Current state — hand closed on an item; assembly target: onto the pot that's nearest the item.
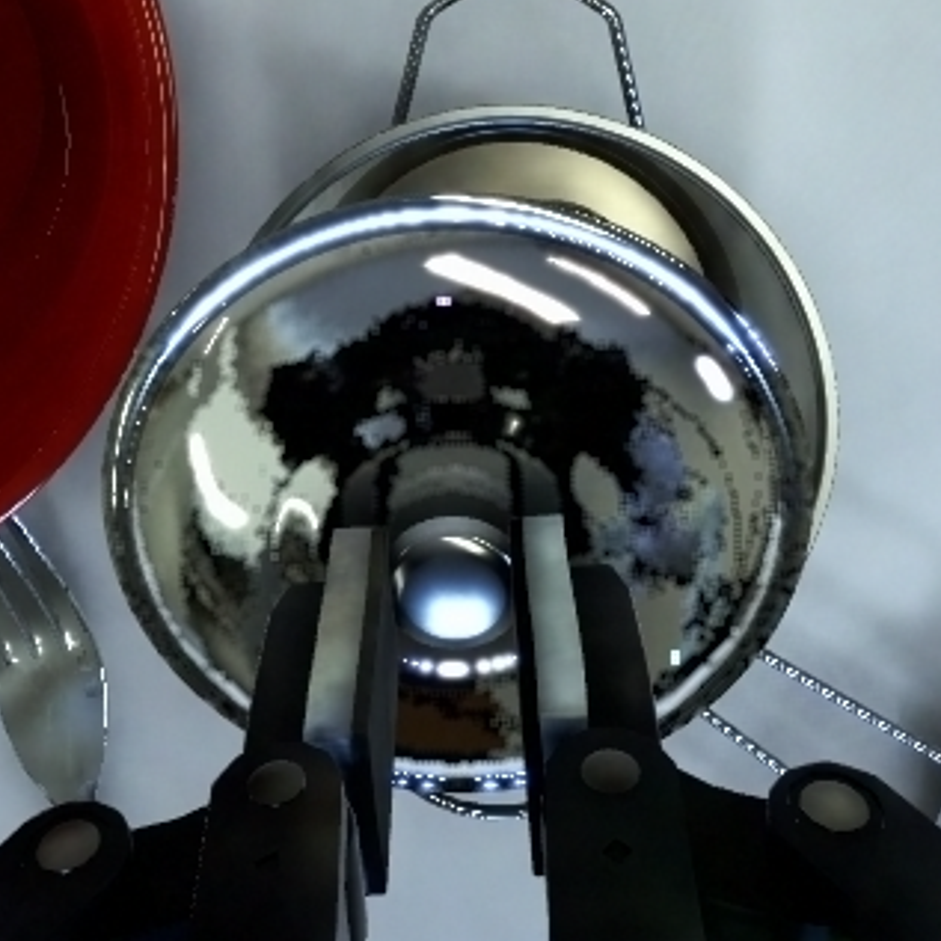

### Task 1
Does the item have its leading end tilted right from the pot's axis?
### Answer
No
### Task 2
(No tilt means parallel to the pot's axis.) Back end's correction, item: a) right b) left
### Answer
b
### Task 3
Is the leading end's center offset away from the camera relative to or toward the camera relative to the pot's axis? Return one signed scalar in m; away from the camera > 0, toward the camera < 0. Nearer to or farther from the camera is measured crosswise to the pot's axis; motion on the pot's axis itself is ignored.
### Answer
0.0087
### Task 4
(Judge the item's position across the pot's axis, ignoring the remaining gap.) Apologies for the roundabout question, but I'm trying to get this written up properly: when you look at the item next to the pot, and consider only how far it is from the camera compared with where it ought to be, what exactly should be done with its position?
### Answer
Move it closer to the camera
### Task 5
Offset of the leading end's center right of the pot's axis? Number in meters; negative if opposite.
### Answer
-0.0066
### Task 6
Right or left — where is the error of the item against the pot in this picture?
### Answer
Left
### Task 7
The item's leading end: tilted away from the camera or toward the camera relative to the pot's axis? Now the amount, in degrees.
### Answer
Toward, 16°
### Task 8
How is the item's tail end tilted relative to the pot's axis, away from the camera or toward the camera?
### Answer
Away
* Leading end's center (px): [453, 521]
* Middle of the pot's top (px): [511, 424]
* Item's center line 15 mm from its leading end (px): [453, 593]
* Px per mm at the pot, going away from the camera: 6.6
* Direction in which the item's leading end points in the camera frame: [0.04, -0.36, 0.93]
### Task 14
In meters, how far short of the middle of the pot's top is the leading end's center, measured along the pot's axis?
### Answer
Hard to tell when looking along the axis: probably 0.0050 to 0.0250 m. A side view would help.
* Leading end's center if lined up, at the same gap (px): [509, 464]
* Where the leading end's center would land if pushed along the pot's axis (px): [461, 475]
